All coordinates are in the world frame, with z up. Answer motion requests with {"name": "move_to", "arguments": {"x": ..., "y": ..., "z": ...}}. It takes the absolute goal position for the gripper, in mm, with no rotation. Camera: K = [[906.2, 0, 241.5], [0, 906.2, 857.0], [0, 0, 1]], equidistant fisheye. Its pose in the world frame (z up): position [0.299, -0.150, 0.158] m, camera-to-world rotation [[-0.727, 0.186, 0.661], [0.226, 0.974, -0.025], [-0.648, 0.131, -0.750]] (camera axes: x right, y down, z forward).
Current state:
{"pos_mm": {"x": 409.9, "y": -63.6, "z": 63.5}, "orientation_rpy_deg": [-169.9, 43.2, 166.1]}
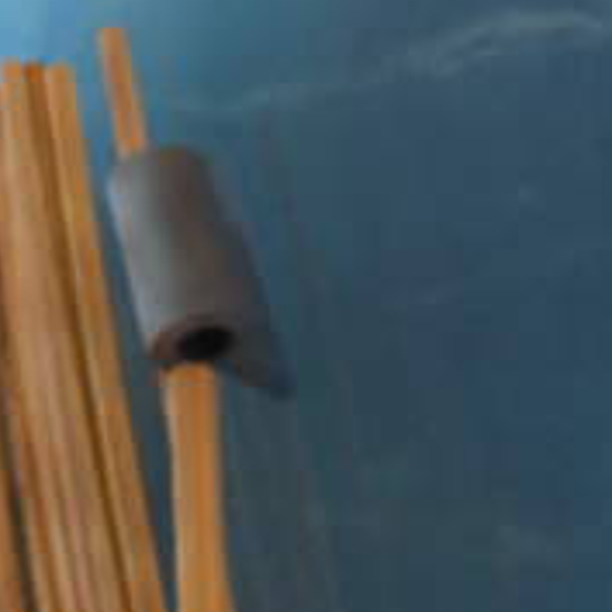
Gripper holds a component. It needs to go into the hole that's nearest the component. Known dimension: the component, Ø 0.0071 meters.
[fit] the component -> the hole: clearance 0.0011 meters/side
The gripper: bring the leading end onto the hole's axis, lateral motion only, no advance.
{"name": "move_to", "arguments": {"x": 406.3, "y": -63.6, "z": 63.3}}
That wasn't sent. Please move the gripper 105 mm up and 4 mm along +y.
{"name": "move_to", "arguments": {"x": 409.9, "y": -59.6, "z": 168.5}}
